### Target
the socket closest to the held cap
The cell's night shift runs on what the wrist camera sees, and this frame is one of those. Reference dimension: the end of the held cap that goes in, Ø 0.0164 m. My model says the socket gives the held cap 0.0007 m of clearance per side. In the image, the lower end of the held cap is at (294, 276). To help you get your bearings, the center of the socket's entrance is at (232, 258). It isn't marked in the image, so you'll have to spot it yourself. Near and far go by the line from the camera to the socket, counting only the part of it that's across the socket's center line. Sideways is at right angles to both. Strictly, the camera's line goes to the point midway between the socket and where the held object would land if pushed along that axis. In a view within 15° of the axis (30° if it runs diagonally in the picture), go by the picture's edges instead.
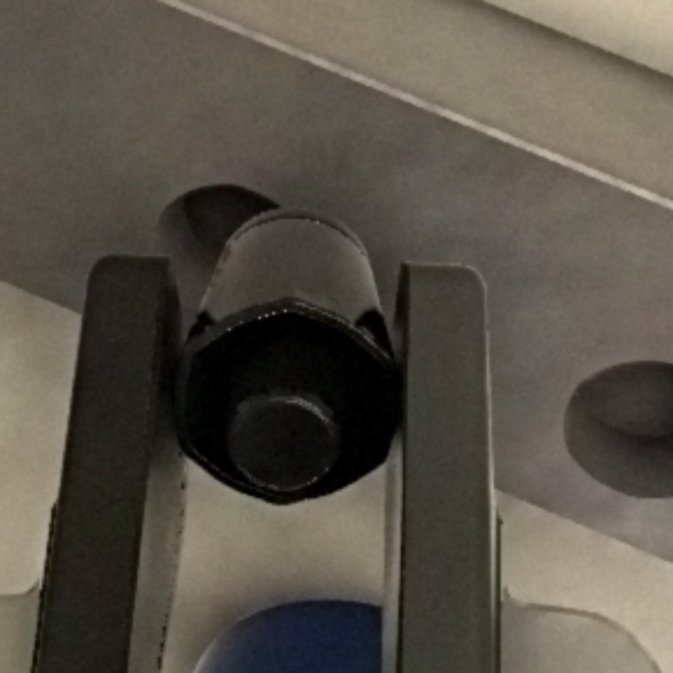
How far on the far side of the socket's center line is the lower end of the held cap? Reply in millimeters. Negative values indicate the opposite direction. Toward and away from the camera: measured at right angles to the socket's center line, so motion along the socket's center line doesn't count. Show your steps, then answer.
Leading end at (294, 276), socket at (232, 258)
Gap along the axis ≈ 11.2 mm
Pushed straight in, it lands at (320, 219)
Its miss has a component of 74.2 px towards the camera
Scale that way ≈ 7.86 px/mm
Offset = 74.2 / 7.86 = 9.4 mm
Answer: -9.4

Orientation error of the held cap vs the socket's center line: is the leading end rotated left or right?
left

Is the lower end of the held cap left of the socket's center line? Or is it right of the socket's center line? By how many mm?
right, 6.4 mm

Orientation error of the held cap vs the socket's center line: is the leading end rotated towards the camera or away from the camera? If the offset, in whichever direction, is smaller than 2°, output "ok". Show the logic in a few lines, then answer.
Leading end at (294, 276)
20 mm back along its center line: (286, 388)
If it were straight, that would be at (236, 406)
The difference has a component of 33.7 px towards the camera
At about 9.46 px/mm, that's 33.7 / 9.46 = 3.6 mm
Its back end leans asin(3.6 / 20) = 10° that way, so its leading end points away from the camera
Answer: away

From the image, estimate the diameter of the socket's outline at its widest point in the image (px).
169 px

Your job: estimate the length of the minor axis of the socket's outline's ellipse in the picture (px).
135 px

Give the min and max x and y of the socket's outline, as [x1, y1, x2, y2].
[153, 184, 313, 328]

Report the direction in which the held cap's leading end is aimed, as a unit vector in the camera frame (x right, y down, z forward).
[0.01, -0.33, 0.94]

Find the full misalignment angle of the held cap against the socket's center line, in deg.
13°
